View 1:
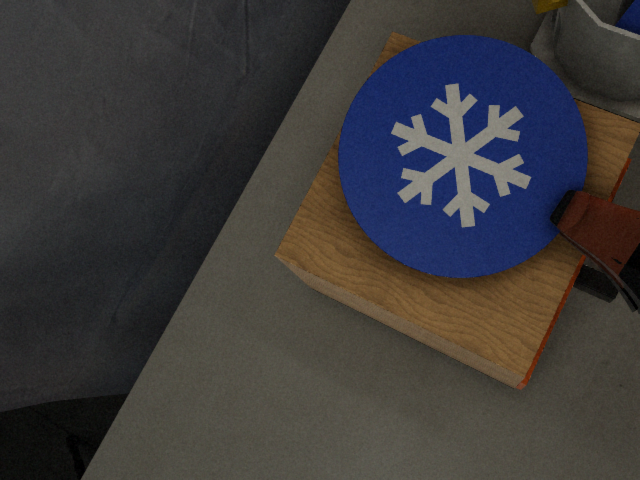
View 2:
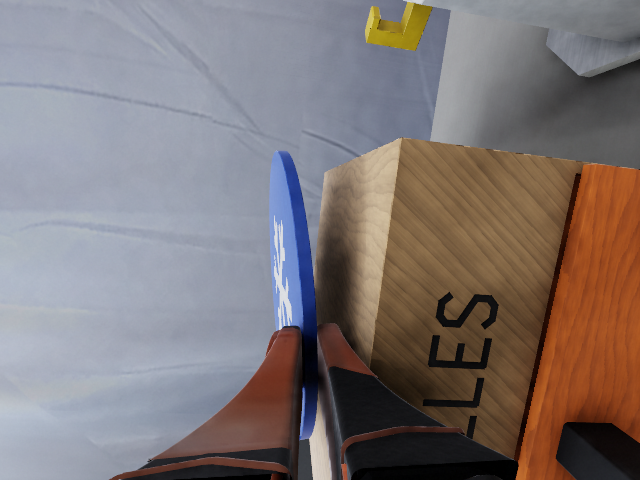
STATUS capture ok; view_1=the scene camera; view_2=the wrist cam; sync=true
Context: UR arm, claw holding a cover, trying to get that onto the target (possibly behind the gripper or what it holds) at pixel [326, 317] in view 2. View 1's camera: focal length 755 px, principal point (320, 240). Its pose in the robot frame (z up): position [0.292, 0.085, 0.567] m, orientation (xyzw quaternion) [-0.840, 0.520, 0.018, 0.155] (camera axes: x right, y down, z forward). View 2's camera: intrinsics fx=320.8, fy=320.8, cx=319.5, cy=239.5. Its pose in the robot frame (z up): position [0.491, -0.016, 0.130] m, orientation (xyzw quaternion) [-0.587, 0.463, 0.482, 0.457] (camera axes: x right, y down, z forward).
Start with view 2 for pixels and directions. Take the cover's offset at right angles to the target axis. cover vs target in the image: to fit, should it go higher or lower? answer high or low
low
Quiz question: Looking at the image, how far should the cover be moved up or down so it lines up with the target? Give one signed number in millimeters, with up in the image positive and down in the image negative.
-15.7 mm
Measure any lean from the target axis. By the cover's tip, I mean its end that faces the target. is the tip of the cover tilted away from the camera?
yes
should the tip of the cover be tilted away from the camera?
no
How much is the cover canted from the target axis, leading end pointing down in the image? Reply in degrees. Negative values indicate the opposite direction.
-9
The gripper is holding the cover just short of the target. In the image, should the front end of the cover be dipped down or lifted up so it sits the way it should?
down
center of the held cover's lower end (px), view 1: (459, 156)
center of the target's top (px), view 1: (453, 191)
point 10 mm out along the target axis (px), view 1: (453, 186)
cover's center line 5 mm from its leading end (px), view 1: (460, 154)
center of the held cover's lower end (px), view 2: (289, 286)
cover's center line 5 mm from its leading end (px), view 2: (280, 287)
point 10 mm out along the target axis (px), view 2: (308, 316)
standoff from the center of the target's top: 22.4 mm
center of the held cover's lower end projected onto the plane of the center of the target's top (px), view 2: (328, 289)
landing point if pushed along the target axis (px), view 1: (460, 168)
